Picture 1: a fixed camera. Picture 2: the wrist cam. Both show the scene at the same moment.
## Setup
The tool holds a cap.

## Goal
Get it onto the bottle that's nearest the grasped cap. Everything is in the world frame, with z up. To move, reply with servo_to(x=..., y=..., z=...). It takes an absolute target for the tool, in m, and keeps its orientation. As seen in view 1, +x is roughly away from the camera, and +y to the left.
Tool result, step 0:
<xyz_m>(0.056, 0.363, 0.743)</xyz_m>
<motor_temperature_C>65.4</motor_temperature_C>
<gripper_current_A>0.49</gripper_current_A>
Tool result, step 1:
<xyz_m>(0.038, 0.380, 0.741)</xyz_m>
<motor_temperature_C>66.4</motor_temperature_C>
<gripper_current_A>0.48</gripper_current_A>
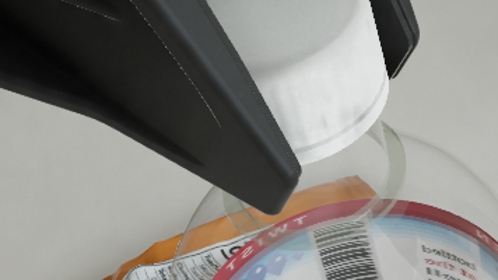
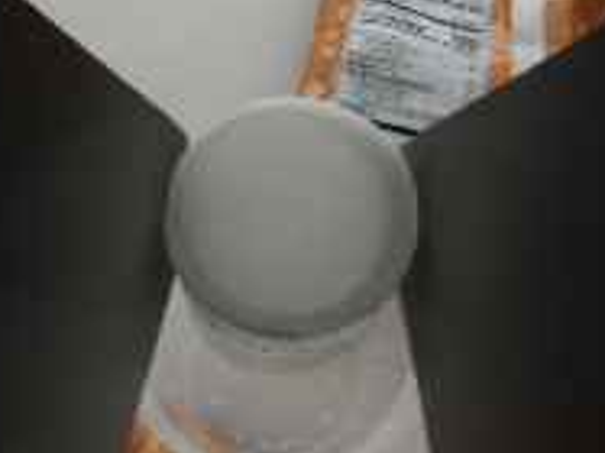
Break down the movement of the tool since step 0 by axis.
(-0.018, 0.017, -0.002)
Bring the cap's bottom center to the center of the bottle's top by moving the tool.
servo_to(x=0.038, y=0.380, z=0.725)
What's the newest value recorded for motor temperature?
66.4 C
